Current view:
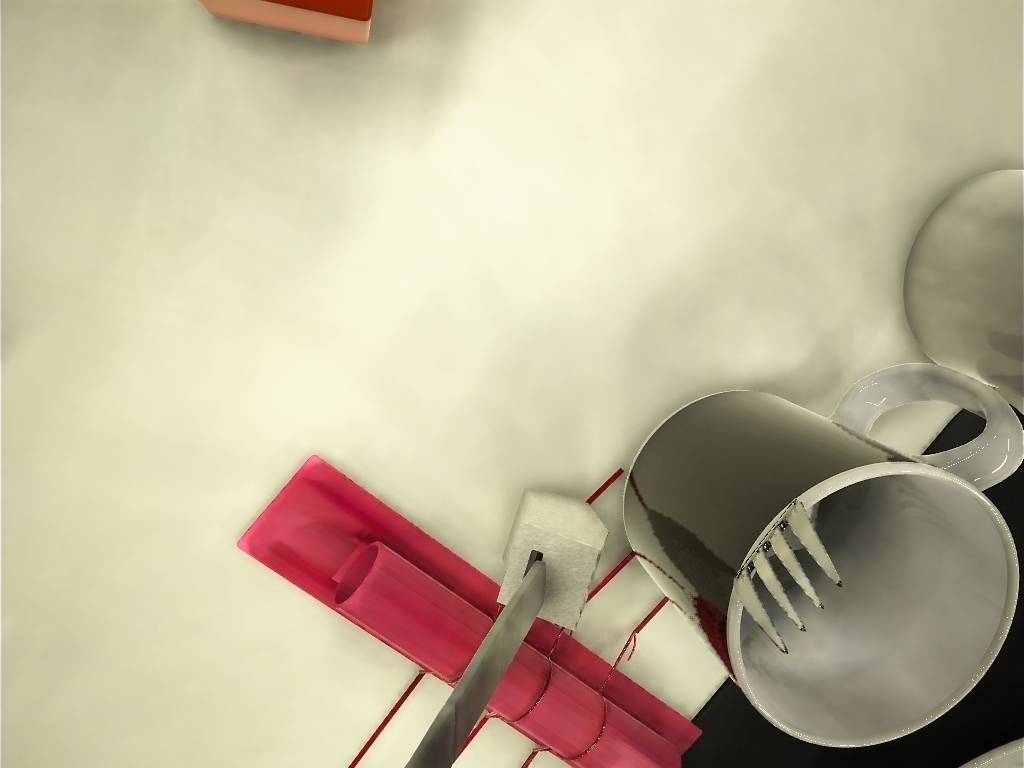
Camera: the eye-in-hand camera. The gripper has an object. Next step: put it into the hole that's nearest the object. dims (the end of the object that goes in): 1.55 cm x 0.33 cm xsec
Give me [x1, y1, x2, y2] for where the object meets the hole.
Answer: [480, 510, 620, 650]
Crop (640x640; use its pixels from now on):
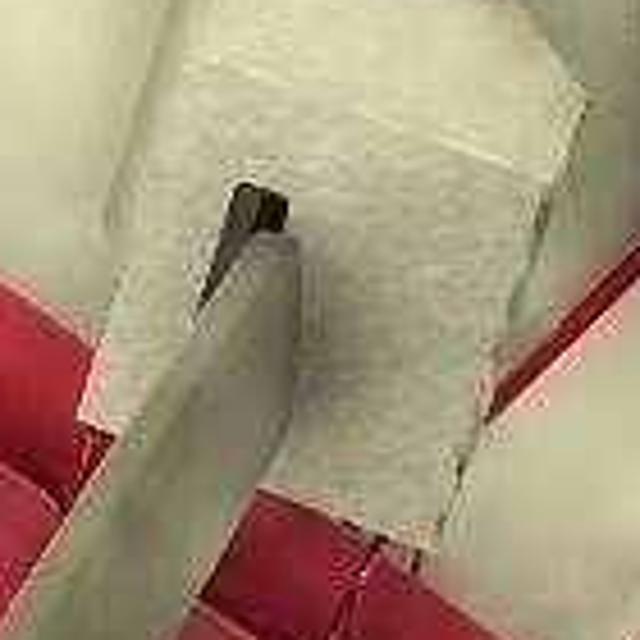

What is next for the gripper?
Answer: Roll the object 14° clockwise, as seen from its tail end. Move the object 3.5 mm left and 1.7 mm up in the image. Then push it straight in.

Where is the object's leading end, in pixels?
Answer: (278, 322)

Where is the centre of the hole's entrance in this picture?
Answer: (231, 294)

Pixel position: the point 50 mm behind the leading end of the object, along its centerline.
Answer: (140, 559)

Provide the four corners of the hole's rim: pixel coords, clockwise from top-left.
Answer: (237, 178), (292, 198), (226, 410), (171, 390)

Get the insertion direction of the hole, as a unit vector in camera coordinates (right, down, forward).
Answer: [0.21, -0.07, 0.98]

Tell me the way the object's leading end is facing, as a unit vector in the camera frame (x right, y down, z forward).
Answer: [0.20, -0.06, 0.98]

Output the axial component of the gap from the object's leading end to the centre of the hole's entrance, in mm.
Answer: 0.5 mm

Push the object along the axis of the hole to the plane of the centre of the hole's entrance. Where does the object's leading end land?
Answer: (279, 320)

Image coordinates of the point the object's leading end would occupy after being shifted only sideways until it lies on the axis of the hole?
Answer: (230, 296)

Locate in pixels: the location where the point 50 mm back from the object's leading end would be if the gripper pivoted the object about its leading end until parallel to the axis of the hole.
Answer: (130, 561)

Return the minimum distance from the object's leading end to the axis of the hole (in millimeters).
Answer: 3.9 mm
